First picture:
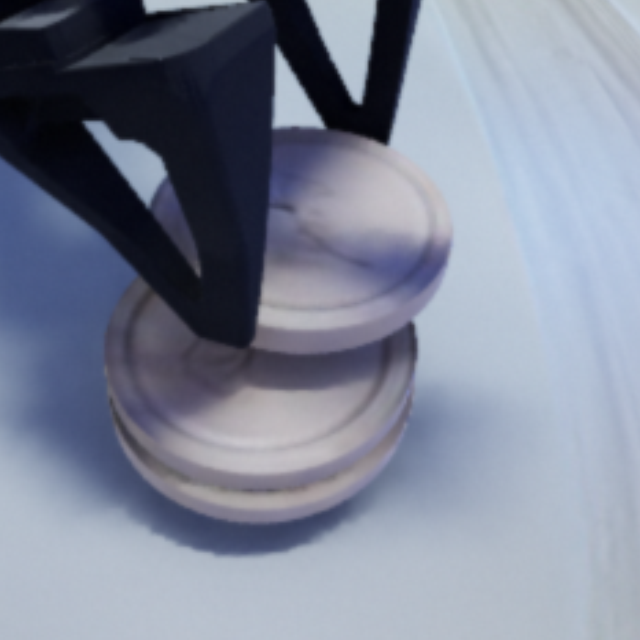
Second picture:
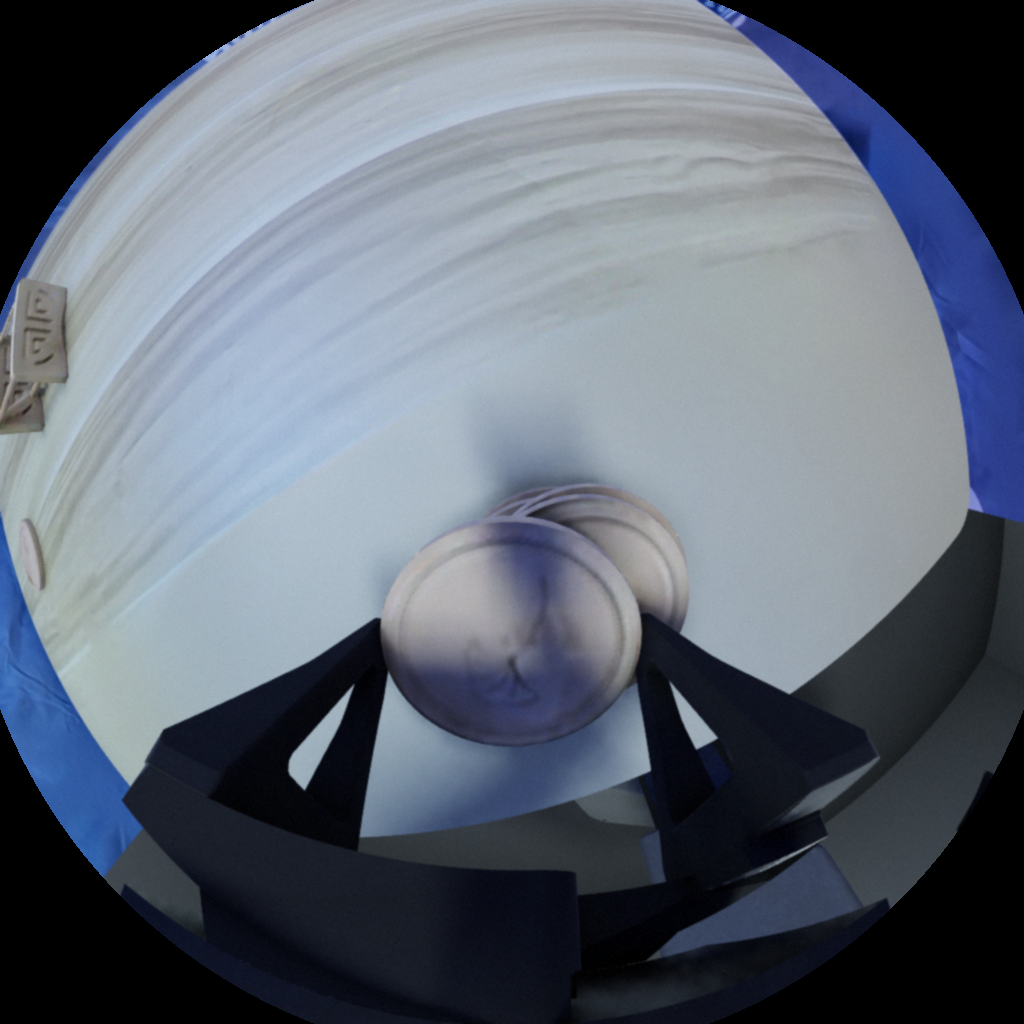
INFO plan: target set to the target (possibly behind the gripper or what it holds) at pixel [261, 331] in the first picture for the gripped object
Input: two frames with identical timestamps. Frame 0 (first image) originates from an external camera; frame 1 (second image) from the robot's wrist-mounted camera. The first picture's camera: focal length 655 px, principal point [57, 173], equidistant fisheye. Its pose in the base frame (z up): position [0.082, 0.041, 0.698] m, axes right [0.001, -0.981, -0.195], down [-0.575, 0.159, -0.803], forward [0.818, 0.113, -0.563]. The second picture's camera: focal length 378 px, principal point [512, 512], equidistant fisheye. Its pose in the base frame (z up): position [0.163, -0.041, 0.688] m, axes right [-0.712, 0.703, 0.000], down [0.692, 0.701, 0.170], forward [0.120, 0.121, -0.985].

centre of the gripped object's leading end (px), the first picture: [299, 235]
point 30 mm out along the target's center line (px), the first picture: [263, 241]
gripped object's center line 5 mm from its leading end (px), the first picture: [300, 220]
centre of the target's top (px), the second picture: [584, 613]
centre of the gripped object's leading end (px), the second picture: [510, 639]
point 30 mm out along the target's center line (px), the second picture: [603, 659]
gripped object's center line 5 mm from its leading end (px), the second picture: [510, 647]
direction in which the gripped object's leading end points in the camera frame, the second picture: [0.01, -0.17, 0.99]
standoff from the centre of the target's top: 10.8 mm
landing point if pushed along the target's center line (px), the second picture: [510, 624]
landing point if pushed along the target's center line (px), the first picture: [297, 265]
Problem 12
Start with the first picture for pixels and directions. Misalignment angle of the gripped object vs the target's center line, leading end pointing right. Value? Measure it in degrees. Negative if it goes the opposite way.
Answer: 0
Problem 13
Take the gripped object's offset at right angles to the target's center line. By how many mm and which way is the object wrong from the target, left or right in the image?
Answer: 8.4 mm right
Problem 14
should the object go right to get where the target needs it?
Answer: no
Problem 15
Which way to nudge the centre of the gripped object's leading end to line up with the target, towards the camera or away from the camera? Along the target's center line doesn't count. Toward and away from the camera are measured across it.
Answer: towards
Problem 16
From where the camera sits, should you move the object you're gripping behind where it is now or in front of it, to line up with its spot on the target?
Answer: In front
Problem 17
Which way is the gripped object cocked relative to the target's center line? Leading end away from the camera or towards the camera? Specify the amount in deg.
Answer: towards, 1°
